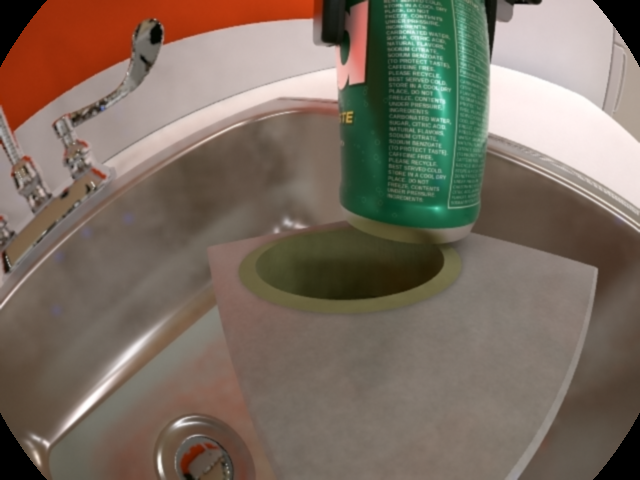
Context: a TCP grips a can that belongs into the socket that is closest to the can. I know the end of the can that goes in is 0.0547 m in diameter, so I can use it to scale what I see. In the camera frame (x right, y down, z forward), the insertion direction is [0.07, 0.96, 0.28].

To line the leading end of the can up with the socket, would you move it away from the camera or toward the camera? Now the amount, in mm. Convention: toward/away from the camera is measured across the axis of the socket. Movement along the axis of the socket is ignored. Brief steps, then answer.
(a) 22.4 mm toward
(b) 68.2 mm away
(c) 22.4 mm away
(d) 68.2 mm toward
Leading end at (407,216), socket at (349,252)
Gap along the axis ≈ 7.2 mm
Pushed straight in, it lands at (407,233)
Its miss has a component of 18.6 px away from the camera
Scale that way ≈ 0.83 px/mm
Offset = 18.6 / 0.83 = 22.4 mm
Answer: a

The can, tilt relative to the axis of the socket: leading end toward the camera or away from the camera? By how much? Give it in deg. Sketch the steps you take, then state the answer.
Leading end at (407,216)
50 mm back along its center line: (414,85)
If it were straight, that would be at (401,89)
The difference has a component of 5.8 px toward the camera
At about 0.82 px/mm, that's 5.8 / 0.82 = 7.1 mm
Its tail end leans asin(7.1 / 50) = 8° that way, so its leading end points away from the camera
Answer: Away, 8°

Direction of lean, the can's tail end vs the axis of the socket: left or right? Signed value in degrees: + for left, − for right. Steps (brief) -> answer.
Leading end at (407,216)
50 mm back along its center line: (414,85)
If it were straight, that would be at (401,89)
The difference has a component of 10.9 px right
At about 2.65 px/mm, that's 10.9 / 2.65 = 4.1 mm
Its tail end leans asin(4.1 / 50) = 5° that way, so its leading end points left
Answer: -5
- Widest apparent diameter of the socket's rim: 188 px
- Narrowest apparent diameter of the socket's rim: 70 px
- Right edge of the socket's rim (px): (442,252)
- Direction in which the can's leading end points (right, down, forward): [0.02, 0.90, 0.43]
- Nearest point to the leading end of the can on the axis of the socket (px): (348,230)
